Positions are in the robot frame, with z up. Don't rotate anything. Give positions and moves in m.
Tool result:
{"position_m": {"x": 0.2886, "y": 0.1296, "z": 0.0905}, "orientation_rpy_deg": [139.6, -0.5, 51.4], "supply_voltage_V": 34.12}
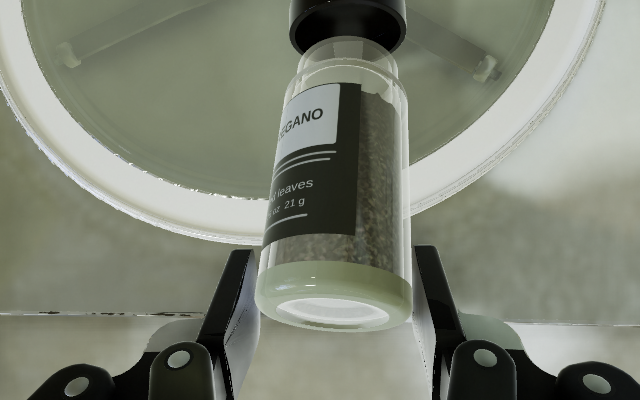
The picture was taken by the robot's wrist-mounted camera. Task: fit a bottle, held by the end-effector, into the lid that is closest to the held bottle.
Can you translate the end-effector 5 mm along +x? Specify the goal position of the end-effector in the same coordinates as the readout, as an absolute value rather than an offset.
{"x": 0.2936, "y": 0.1296, "z": 0.0905}
